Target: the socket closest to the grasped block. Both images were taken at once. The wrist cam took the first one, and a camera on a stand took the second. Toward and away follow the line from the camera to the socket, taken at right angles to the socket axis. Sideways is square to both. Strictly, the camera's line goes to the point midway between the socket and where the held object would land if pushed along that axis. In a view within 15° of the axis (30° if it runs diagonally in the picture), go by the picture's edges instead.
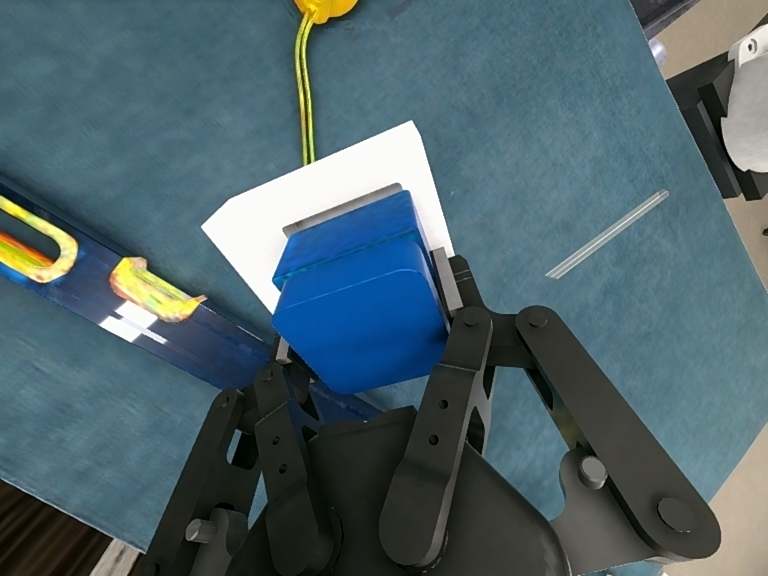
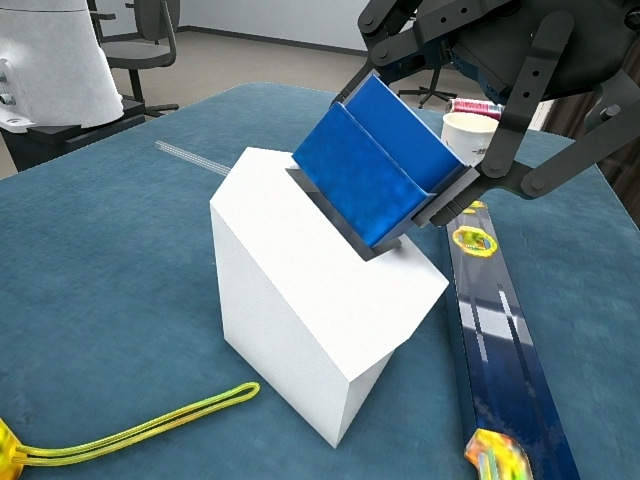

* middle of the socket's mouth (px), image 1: (363, 258)
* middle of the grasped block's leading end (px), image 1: (371, 263)
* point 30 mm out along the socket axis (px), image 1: (361, 292)
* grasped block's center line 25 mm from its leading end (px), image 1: (371, 294)
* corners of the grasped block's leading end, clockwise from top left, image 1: (287, 235), (408, 188), (444, 288), (345, 318)
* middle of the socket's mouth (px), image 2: (349, 209)
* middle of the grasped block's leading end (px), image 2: (351, 199)
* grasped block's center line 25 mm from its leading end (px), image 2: (383, 167)
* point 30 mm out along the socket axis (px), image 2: (386, 170)
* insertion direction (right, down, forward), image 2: [-0.62, 0.66, 0.44]
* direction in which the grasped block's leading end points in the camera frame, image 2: [-0.65, 0.65, 0.40]
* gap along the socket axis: 4.3 mm
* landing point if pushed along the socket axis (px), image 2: (346, 204)
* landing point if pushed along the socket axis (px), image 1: (371, 259)

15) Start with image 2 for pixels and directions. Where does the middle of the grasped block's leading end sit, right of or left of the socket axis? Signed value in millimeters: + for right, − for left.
-2.9

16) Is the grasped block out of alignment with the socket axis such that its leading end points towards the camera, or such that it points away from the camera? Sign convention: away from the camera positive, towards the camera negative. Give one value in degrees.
-2.3

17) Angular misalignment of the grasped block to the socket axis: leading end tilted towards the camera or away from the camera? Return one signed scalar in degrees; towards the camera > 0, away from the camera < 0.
2.3

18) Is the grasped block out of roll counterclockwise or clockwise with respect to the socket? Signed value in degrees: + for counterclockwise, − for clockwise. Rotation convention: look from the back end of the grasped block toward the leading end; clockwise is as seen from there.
0.7

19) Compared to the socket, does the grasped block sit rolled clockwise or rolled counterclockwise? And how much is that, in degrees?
0.7° counterclockwise

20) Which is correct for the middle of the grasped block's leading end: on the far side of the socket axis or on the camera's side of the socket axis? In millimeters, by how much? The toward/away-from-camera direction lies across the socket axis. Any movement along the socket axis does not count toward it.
3.3 mm to the far side

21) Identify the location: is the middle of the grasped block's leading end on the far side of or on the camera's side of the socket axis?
far side

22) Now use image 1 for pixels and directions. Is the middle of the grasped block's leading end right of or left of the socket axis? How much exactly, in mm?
4.3 mm right
